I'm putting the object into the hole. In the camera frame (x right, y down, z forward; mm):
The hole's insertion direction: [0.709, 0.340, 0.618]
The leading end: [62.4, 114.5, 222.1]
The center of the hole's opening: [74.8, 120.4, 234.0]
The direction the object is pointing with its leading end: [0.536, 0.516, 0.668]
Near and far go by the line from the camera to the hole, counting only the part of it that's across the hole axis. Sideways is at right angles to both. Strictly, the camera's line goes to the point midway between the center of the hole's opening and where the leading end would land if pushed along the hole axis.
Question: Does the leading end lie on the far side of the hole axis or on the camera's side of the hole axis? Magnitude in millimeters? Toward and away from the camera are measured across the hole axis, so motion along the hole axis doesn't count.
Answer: 0.7 mm to the camera's side
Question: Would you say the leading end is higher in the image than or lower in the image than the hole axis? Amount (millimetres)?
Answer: 0.5 mm lower
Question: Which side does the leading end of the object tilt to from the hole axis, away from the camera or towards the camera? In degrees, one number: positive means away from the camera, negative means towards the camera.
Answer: 12.0
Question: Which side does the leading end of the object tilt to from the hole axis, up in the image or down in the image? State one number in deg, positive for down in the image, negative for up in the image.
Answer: 8.1
